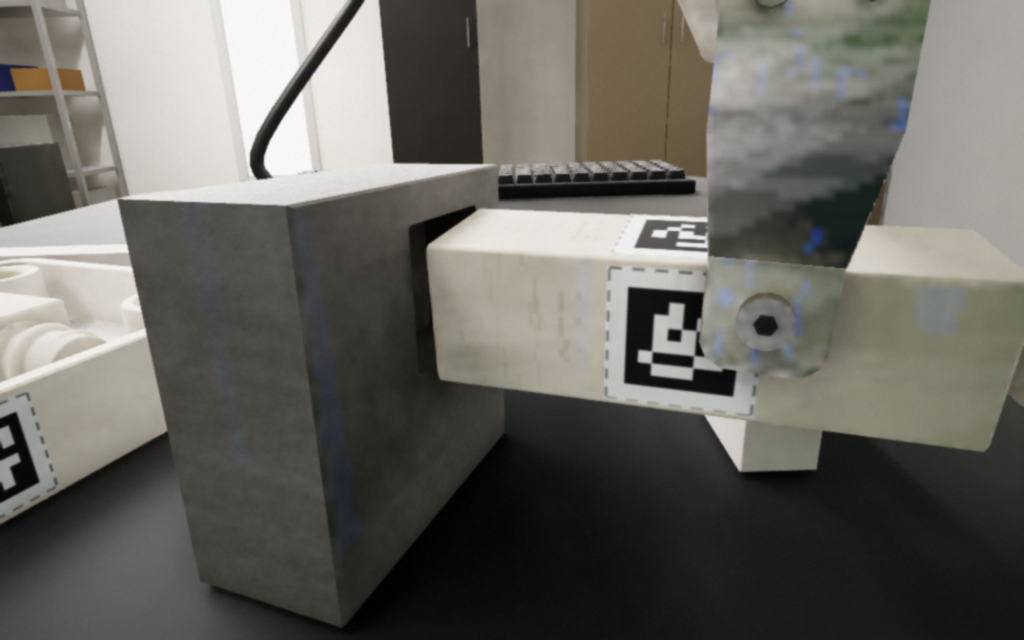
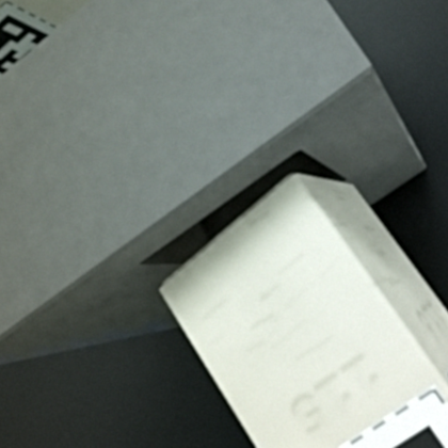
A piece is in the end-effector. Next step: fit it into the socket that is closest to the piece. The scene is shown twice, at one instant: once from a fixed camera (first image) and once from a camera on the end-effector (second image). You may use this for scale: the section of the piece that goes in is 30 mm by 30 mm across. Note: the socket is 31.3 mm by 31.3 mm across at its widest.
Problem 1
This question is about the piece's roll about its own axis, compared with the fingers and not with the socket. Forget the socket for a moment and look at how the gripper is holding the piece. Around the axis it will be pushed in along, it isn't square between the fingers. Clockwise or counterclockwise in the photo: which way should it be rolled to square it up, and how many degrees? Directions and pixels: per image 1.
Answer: clockwise, 5.7 degrees

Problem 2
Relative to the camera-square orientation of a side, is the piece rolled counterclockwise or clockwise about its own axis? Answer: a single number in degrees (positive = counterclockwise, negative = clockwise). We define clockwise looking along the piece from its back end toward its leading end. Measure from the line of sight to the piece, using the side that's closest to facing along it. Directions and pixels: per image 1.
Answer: 22.9

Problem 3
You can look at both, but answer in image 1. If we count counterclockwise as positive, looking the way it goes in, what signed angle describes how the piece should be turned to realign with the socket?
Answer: -5.9°

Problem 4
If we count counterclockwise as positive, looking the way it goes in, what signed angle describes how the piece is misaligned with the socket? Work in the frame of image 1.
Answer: 5.9°

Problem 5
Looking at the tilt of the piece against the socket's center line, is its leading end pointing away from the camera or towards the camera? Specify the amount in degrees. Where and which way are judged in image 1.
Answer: Towards, 3.7 degrees

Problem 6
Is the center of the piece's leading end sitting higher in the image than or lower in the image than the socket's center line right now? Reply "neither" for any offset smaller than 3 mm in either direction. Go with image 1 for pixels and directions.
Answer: neither
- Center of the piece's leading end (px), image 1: [458, 290]
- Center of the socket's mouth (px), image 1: [449, 284]
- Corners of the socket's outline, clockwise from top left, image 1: [408, 226], [475, 204], [480, 328], [419, 374]
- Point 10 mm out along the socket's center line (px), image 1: [490, 287]
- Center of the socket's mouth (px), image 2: [255, 216]
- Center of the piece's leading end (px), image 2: [263, 229]
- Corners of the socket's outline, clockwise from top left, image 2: [137, 264], [299, 148], [347, 179], [223, 264]
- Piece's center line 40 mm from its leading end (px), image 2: [397, 426]
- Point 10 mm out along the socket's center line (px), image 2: [283, 264]
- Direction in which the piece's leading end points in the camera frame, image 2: [-0.57, -0.80, 0.21]
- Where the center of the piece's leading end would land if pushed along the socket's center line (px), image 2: [256, 218]
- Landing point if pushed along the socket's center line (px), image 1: [448, 289]
